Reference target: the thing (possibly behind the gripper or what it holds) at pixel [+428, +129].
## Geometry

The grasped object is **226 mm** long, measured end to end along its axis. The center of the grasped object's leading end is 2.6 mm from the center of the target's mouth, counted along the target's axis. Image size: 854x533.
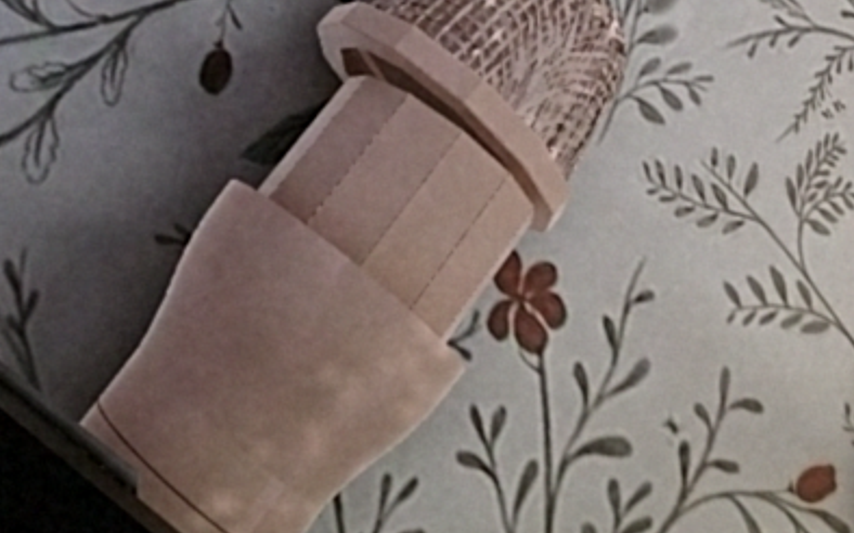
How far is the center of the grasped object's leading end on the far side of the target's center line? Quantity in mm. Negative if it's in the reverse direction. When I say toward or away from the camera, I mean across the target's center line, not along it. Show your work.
Leading end at [439, 149], target at [428, 129]
Gap along the axis ≈ 2.6 mm
Pushed straight in, it lands at [449, 137]
Its miss has a component of 7.5 px toward the camera
Scale that way ≈ 1.45 px/mm
Offset = 7.5 / 1.45 = 5.2 mm
=> -5.2
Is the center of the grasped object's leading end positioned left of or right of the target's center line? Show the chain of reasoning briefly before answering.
Leading end at [439, 149], target at [428, 129]
Gap along the axis ≈ 2.6 mm
Pushed straight in, it lands at [449, 137]
Its miss has a component of 21.0 px right
Scale that way ≈ 6.14 px/mm
Offset = 21.0 / 6.14 = 3.4 mm
=> Right
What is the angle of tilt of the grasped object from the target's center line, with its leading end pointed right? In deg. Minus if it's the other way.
-4
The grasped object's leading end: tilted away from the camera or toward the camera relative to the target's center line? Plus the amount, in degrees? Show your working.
If it were straight, the grasped object would be seen about 77° from end-on
It's seen about 77° from end-on
Its back end leans 77 - 77 = 0°
=> 0 degrees
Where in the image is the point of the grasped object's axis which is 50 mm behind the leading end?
[239, 412]
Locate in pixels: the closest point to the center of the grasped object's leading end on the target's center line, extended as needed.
[418, 140]
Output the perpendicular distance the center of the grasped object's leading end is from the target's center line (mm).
6.2 mm
